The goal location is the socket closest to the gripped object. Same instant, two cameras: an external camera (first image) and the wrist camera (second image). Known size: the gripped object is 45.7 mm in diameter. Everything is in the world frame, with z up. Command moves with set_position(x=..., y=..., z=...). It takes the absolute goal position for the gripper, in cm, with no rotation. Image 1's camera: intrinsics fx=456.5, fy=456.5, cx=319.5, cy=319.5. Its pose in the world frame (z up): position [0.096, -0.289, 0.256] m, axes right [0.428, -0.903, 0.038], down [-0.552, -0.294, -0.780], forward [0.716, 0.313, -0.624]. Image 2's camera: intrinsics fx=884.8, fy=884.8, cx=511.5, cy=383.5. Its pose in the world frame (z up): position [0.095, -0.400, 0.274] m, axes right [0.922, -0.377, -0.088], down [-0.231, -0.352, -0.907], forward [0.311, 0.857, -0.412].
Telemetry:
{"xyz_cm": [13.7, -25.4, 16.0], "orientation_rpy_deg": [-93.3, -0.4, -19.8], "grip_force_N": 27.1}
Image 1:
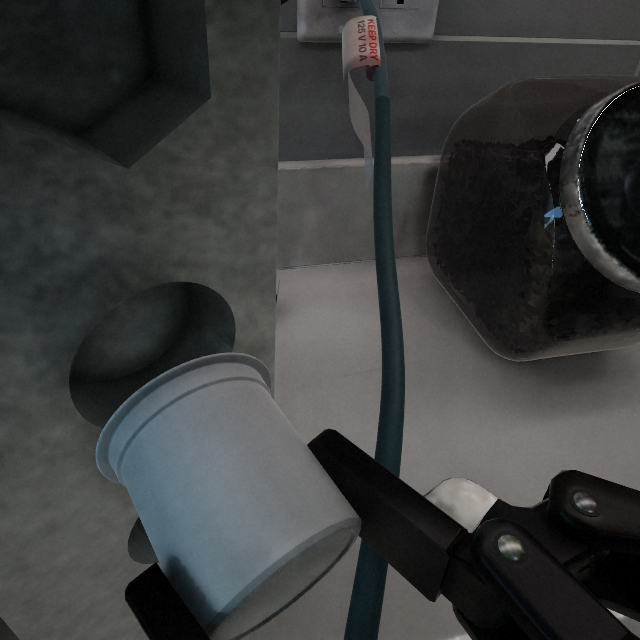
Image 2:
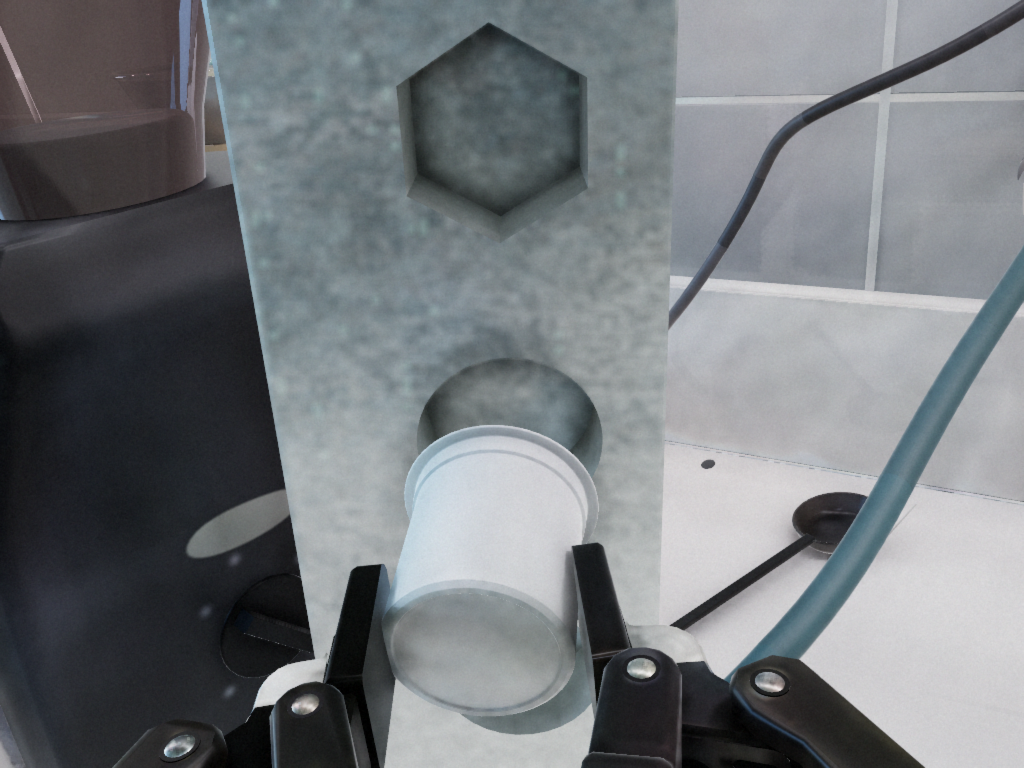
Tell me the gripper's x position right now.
13.7 cm
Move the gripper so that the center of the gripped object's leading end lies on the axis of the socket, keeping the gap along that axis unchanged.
set_position(x=13.9, y=-25.5, z=16.6)
